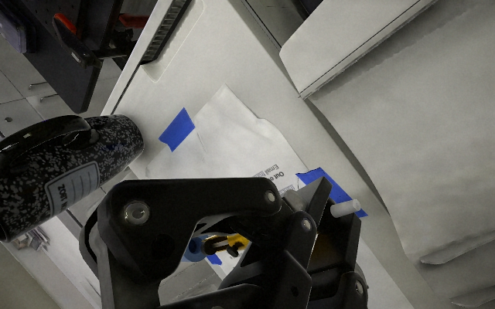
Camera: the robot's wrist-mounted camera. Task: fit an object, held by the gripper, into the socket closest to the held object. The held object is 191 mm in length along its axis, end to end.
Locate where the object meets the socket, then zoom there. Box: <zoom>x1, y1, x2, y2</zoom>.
<zoom>150, 190, 250, 290</zoom>
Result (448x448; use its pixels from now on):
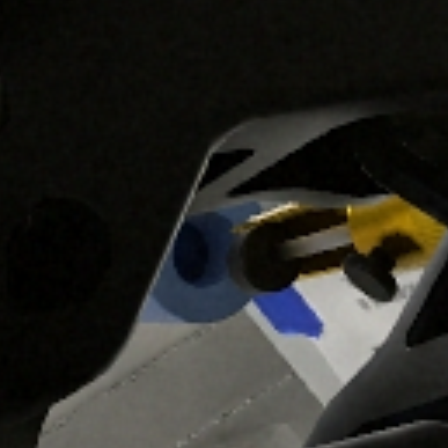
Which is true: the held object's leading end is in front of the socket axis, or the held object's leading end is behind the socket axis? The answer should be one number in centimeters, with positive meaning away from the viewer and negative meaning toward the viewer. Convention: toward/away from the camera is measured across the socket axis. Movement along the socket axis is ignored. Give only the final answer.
+0.04
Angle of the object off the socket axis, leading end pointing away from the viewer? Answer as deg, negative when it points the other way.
-1
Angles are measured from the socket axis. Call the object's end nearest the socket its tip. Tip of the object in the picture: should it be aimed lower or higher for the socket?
higher
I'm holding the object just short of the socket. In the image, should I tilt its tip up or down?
Up
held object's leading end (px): x=258, y=256
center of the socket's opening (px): x=207, y=248
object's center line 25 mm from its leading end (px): x=300, y=244
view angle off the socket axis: 18°
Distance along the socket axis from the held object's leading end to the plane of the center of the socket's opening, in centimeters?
Hard to tell at this size: probably 0.70 to 4.00 cm. A closer look would help.
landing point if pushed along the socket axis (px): x=210, y=263
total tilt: 3°
